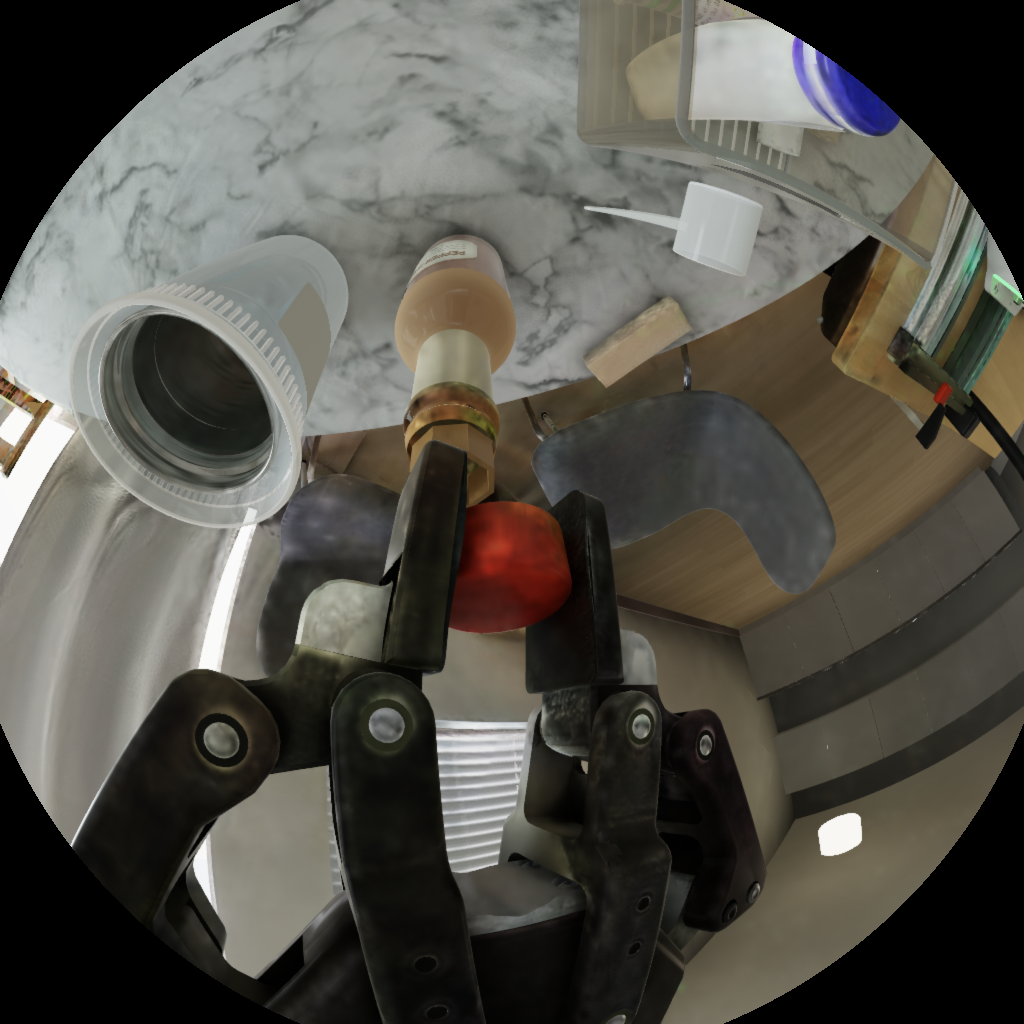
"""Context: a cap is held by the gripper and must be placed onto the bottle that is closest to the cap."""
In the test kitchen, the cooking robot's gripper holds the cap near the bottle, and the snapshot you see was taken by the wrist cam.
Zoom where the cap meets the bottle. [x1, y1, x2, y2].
[350, 300, 690, 640]
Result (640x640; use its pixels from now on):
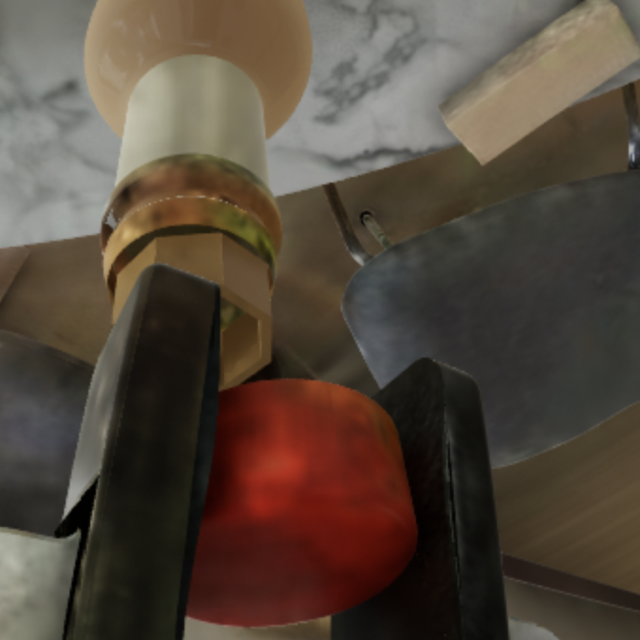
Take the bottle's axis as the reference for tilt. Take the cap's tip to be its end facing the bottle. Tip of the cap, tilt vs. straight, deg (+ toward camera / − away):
-7°
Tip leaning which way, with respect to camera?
Away from the camera.
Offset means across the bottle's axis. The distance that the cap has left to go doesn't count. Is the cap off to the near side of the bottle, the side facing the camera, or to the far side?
near
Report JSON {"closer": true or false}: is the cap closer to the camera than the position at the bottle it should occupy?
{"closer": true}
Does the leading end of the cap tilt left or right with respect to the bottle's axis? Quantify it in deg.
2° left
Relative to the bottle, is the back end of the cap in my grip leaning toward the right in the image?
Yes
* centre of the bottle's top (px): (194, 344)
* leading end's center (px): (273, 462)
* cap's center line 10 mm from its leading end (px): (284, 543)
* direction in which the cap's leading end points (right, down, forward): [-0.14, -0.70, 0.70]
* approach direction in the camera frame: [-0.10, -0.79, 0.61]
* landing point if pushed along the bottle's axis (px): (260, 313)
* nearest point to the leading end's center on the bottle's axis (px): (195, 491)
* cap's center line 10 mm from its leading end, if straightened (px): (281, 550)
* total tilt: 7°
